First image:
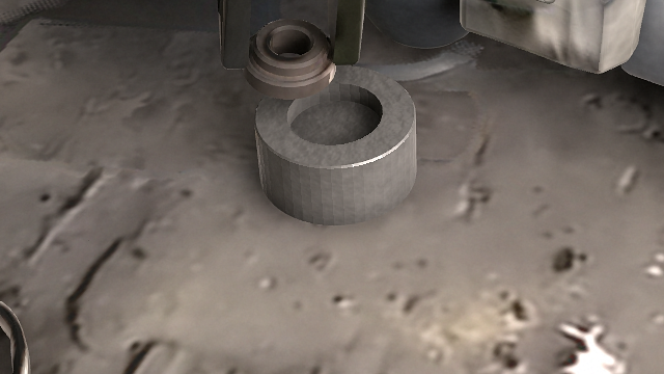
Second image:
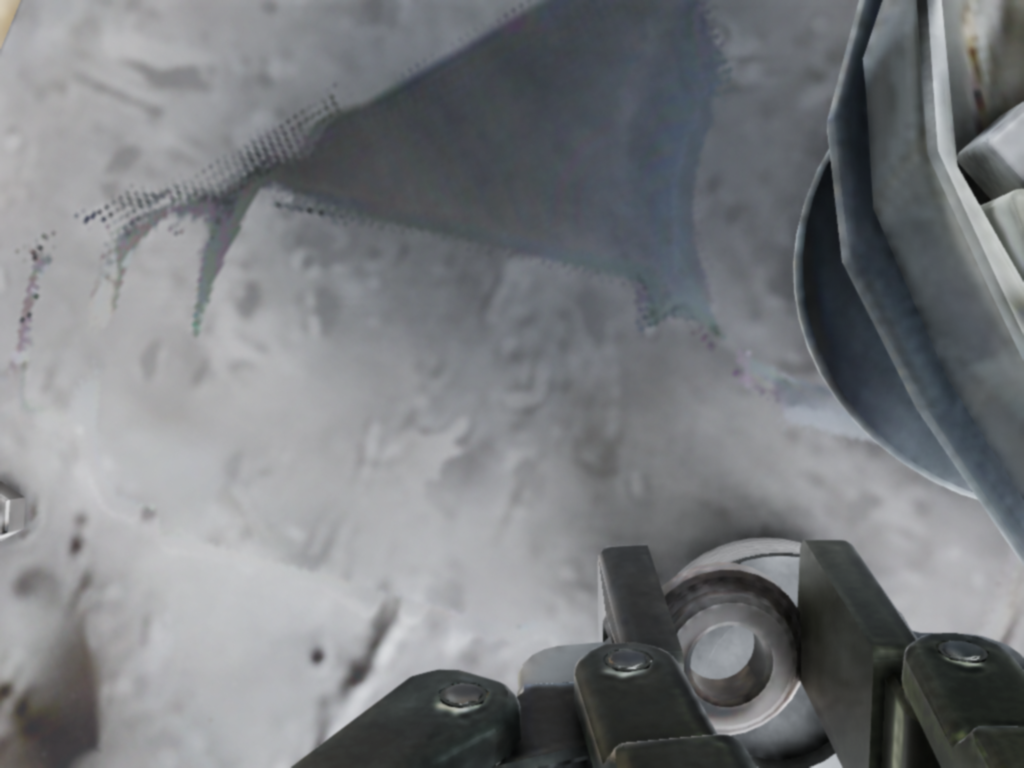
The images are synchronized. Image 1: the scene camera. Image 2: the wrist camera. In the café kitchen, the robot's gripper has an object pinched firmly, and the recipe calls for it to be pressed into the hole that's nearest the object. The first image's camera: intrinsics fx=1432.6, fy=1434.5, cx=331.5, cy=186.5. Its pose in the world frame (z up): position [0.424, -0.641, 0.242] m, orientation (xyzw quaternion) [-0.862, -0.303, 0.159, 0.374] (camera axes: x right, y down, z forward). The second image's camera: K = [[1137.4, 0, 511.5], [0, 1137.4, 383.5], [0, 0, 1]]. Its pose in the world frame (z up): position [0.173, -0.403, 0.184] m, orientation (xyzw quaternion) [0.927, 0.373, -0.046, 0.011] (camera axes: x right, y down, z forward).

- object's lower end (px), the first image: [289, 68]
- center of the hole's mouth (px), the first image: [334, 113]
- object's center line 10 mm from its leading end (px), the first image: [290, 40]
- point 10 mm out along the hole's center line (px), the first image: [333, 84]
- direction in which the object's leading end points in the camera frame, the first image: [-0.05, 0.68, 0.73]
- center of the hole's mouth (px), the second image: [783, 689]
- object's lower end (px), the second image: [717, 642]
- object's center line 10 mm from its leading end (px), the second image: [729, 663]
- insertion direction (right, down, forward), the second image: [0.09, 0.01, 1.00]
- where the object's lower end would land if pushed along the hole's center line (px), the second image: [712, 630]
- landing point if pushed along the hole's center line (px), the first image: [291, 95]
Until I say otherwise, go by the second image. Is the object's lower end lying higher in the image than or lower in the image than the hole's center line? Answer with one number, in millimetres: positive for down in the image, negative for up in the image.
-9.3
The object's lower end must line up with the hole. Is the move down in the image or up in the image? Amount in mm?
9.3 mm down
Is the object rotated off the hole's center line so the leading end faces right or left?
left
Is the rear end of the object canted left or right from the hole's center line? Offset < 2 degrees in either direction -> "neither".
right
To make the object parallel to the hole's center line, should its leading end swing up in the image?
no
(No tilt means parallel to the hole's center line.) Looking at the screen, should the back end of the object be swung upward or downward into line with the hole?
upward
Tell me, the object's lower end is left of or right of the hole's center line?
left
